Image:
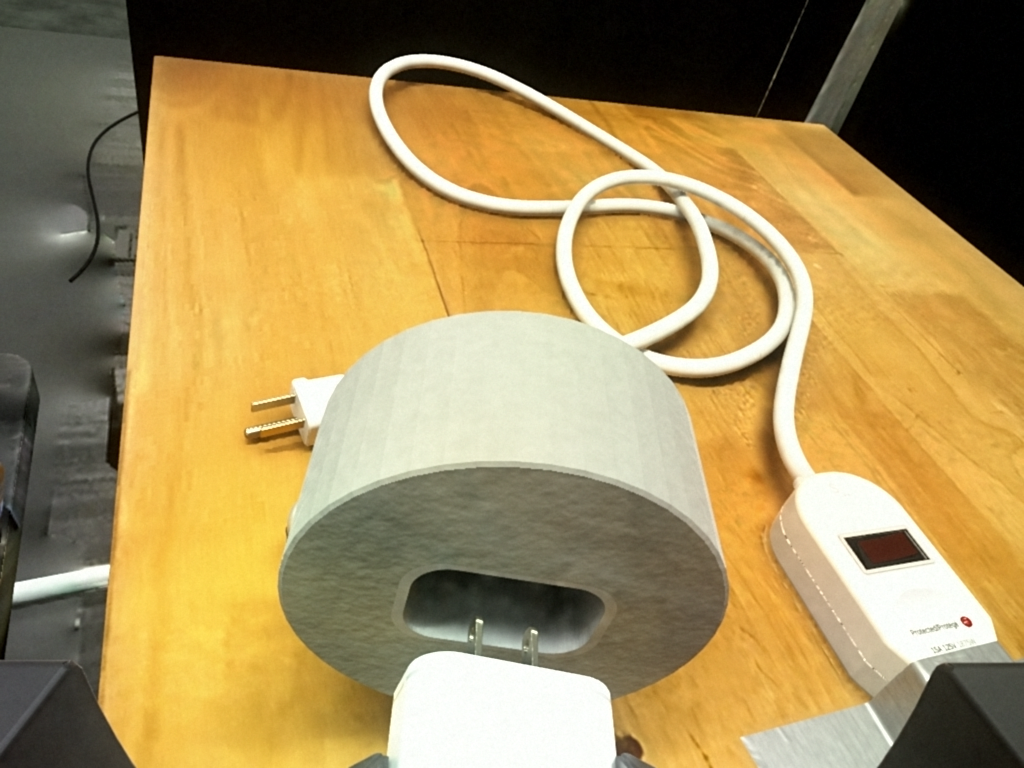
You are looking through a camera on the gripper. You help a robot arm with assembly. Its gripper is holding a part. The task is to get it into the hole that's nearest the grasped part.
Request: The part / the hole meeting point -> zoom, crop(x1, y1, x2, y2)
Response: crop(250, 348, 670, 768)
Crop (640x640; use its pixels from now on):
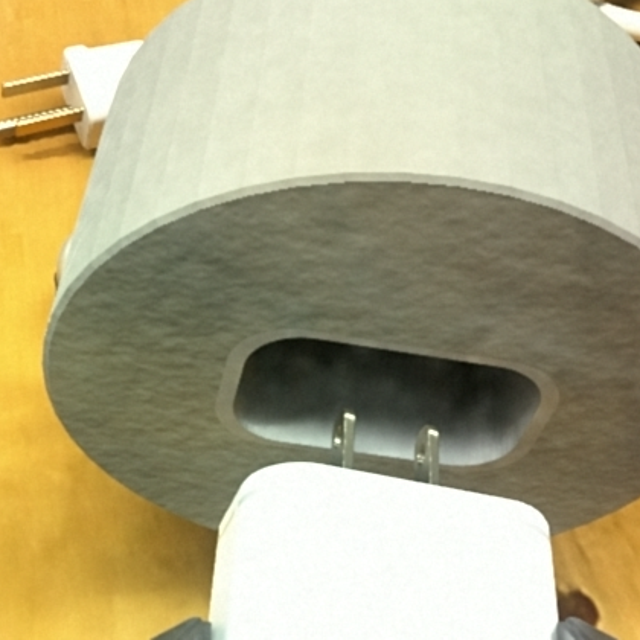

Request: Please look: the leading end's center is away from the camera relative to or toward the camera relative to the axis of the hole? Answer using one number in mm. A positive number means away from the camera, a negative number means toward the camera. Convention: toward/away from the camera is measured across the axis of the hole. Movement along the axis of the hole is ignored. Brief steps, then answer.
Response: Leading end at [385, 422], hole at [385, 405]
Gap along the axis ≈ 4.5 mm
Pushed straight in, it lands at [385, 394]
Its miss has a component of 10.6 px toward the camera
Scale that way ≈ 3.68 px/mm
Offset = 10.6 / 3.68 = 2.9 mm
=> -2.9

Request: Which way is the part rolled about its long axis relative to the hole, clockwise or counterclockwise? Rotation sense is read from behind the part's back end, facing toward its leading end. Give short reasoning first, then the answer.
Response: Across its leading end, its midline runs from [338, 412] to [430, 431]
Matched to the hole, that would run from [337, 415] to [432, 428]
So it's rolled about 6° clockwise
=> clockwise

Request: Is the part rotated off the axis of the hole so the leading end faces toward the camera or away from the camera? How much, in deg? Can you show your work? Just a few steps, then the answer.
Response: Leading end at [385, 422]
20 mm back along its center line: [383, 556]
If it were straight, that would be at [382, 557]
The difference has a component of 0.6 px toward the camera
At about 3.46 px/mm, that's 0.6 / 3.46 = 0.2 mm
Its back end leans asin(0.2 / 20) = 1° that way, so its leading end points away from the camera
=> 1 degree away

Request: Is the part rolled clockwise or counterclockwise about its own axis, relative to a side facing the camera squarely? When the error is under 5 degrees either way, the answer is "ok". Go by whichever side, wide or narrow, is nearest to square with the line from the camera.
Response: clockwise

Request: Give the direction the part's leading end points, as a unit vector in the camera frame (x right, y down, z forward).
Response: [0.00, -0.66, 0.75]
